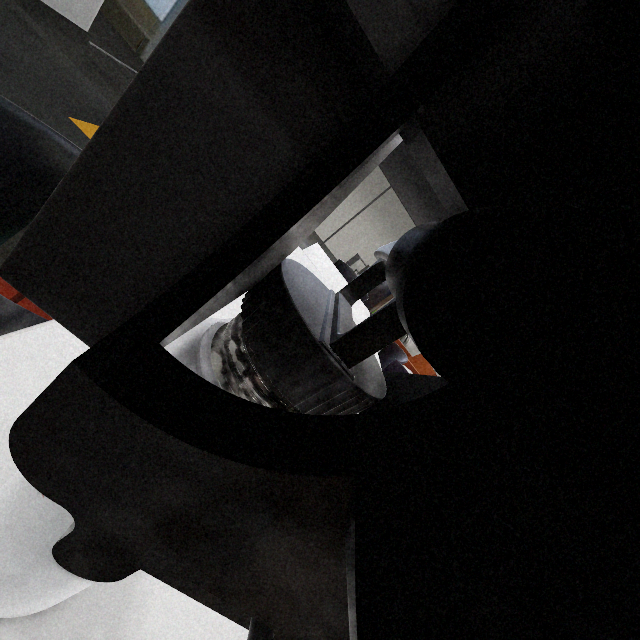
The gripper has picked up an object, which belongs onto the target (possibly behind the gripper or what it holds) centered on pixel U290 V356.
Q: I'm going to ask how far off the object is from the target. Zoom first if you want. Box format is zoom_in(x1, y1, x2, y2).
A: zoom_in(150, 270, 410, 530)
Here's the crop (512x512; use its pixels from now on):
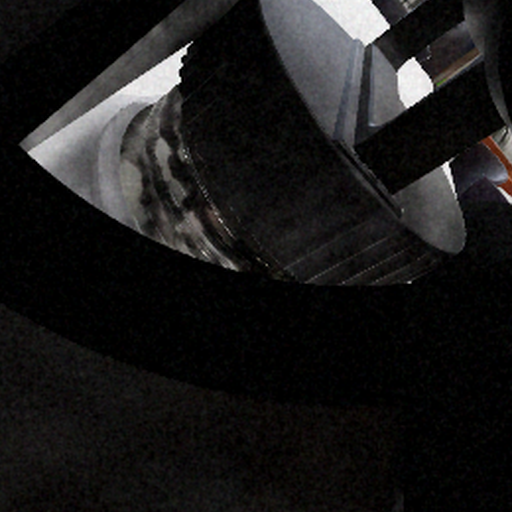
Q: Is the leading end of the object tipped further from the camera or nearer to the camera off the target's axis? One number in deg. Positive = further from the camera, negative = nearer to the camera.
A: -1
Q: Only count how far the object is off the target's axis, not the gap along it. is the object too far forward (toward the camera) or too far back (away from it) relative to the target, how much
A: too far forward, 2.6 mm
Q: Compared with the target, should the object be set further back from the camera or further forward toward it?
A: Further back
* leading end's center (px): (295, 158)
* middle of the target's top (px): (276, 170)
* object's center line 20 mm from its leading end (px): (365, 108)
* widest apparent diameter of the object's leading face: 314 px
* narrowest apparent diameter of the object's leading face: 132 px
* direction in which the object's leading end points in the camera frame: [-0.77, 0.57, 0.28]
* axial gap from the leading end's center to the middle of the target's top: 6.9 mm
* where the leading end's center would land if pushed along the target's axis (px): (273, 175)
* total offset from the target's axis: 2.7 mm
